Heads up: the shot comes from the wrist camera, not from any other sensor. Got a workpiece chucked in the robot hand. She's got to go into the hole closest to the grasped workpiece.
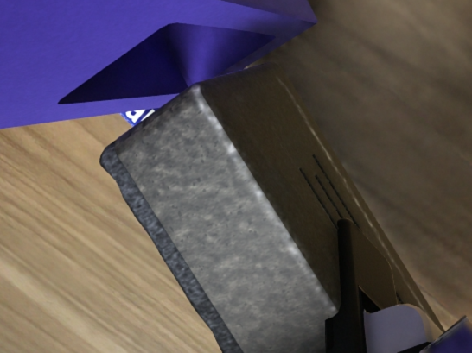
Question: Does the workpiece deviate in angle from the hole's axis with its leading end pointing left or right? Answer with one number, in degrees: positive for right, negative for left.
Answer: -6
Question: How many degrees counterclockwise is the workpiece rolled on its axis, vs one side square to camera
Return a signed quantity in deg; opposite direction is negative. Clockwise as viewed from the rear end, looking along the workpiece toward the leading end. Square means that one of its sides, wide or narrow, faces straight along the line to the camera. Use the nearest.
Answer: +28
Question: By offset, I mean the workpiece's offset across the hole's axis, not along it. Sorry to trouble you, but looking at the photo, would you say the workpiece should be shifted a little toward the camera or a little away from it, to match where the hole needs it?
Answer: toward
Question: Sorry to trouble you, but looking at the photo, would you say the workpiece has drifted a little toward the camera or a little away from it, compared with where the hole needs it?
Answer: away
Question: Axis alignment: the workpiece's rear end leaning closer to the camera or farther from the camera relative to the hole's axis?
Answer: farther
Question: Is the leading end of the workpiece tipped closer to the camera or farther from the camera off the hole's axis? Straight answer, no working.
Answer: closer
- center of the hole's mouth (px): (182, 65)
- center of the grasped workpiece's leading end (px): (196, 99)
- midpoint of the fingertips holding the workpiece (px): (313, 267)
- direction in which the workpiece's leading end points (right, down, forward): [-0.53, -0.85, -0.04]
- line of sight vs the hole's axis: 75 degrees
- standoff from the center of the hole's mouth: 7.6 mm
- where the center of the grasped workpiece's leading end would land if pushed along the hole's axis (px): (183, 71)
